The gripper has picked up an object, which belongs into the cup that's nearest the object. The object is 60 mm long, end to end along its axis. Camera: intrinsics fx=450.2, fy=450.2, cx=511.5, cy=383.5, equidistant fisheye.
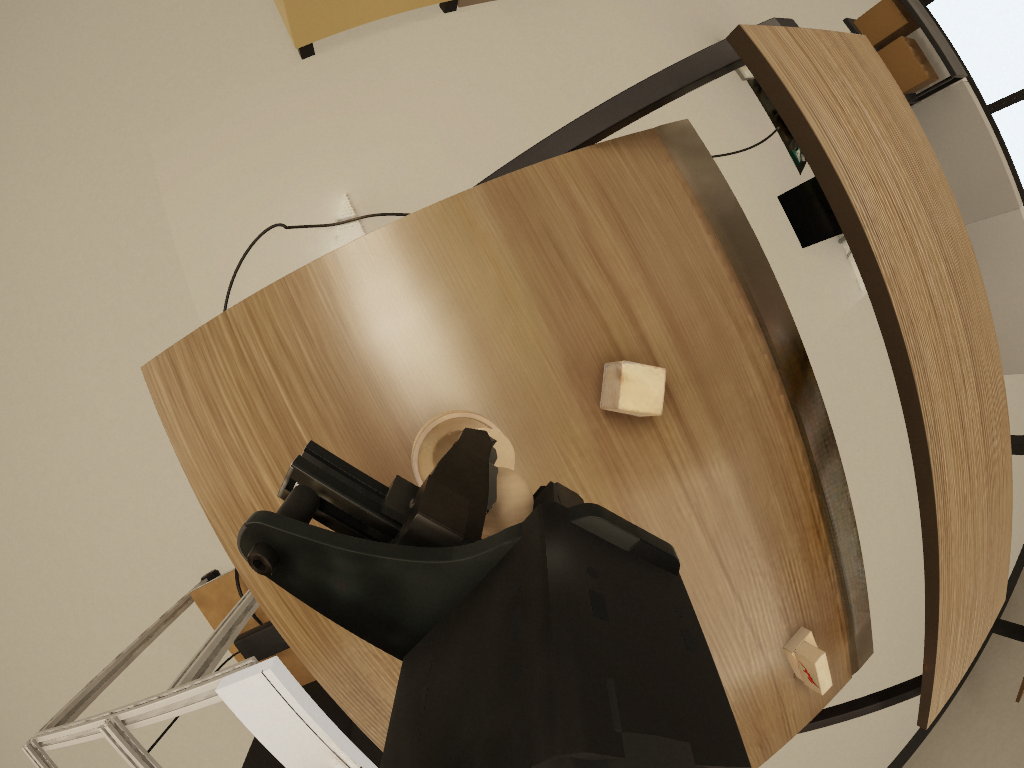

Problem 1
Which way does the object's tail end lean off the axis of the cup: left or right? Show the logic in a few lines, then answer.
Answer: Leading end at (483, 458)
50 mm back along its center line: (498, 502)
If it were straight, that would be at (509, 480)
The difference has a component of 10.4 px left
At about 3.45 px/mm, that's 10.4 / 3.45 = 3.0 mm
Its tail end leans asin(3.0 / 50) = 3° that way, so its leading end points right
=> left
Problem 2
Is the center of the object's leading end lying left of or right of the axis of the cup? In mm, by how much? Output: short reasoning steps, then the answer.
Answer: Leading end at (483, 458), cup at (462, 461)
Gap along the axis ≈ 36.6 mm
Pushed straight in, it lands at (471, 449)
Its miss has a component of 9.4 px right
Scale that way ≈ 2.1 px/mm
Offset = 9.4 / 2.1 = 4.5 mm
=> right, 4.5 mm
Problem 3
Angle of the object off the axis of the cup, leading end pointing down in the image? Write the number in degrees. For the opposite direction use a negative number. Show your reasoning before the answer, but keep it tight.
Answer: Leading end at (483, 458)
50 mm back along its center line: (498, 502)
If it were straight, that would be at (509, 480)
The difference has a component of 21.7 px down in the image
At about 3.41 px/mm, that's 21.7 / 3.41 = 6.4 mm
Its tail end leans asin(6.4 / 50) = 7° that way, so its leading end points up in the image
=> -7
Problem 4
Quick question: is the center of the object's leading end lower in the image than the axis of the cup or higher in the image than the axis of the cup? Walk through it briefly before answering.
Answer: Leading end at (483, 458), cup at (462, 461)
Gap along the axis ≈ 36.6 mm
Pushed straight in, it lands at (471, 449)
Its miss has a component of 12.7 px up in the image
Scale that way ≈ 2.09 px/mm
Offset = 12.7 / 2.09 = 6.1 mm
=> higher
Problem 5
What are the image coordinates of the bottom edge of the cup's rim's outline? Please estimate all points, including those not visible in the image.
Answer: (463, 505)
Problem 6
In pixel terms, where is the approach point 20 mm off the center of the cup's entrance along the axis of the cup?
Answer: (467, 468)
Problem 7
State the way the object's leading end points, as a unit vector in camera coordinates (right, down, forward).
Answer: [-0.15, -0.09, 0.98]
